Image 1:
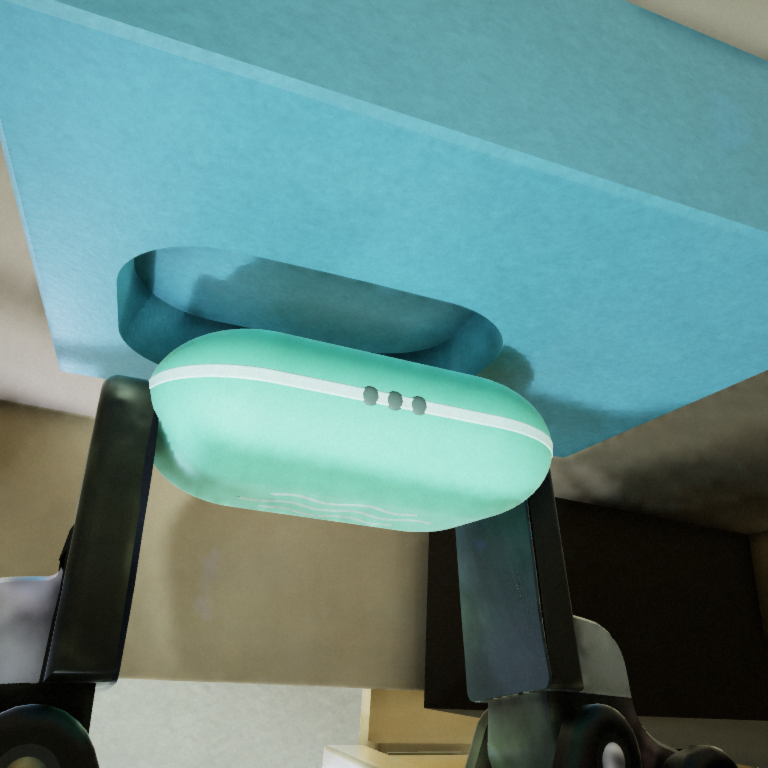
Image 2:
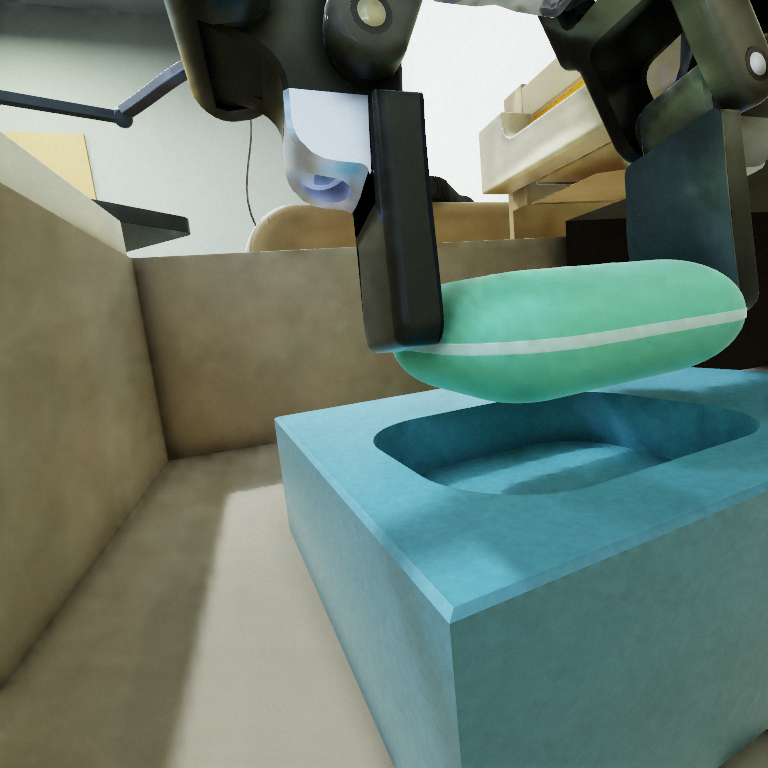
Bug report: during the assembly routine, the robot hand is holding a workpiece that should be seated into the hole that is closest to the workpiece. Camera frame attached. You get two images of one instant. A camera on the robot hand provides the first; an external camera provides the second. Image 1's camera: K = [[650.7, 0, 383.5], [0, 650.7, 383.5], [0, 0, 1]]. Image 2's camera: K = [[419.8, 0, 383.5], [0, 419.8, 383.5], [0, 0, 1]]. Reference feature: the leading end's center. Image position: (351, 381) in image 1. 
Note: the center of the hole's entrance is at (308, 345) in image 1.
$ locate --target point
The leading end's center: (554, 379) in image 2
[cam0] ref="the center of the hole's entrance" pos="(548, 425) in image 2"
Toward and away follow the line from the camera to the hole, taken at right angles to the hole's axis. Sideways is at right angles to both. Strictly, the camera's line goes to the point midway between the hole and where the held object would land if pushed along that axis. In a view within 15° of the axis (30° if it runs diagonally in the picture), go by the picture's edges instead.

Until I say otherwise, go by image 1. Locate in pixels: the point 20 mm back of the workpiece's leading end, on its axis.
(338, 502)
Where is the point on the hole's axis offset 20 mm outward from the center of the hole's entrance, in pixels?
(296, 457)
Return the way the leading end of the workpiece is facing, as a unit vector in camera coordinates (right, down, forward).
[0.08, -0.93, 0.37]
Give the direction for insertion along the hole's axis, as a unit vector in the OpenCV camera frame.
[0.06, -0.92, 0.39]
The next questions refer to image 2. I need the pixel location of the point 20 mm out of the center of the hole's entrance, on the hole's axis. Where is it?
(543, 317)
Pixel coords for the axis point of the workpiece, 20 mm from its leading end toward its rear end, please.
(551, 277)
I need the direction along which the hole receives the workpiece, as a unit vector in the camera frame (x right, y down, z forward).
[0.10, 0.98, 0.15]
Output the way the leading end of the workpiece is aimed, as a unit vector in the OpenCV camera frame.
[0.10, 0.98, 0.18]
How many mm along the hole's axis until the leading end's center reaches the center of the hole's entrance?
7.2 mm
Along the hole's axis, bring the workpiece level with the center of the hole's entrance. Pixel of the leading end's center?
(556, 414)
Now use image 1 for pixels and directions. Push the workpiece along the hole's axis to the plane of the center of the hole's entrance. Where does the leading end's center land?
(354, 342)
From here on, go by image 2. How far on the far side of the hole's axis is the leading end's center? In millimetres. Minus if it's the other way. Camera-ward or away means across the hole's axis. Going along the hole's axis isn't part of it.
8.1
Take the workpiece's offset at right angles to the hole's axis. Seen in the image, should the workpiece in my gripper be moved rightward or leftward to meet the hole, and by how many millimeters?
Leftward, 1.5 mm
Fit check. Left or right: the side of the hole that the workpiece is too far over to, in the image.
Right
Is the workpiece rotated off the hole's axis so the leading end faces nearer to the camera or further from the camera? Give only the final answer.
Further
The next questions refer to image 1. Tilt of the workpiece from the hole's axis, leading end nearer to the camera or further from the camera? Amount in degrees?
Nearer, 1 degree
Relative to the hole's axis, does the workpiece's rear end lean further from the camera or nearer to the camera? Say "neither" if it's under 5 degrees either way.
neither
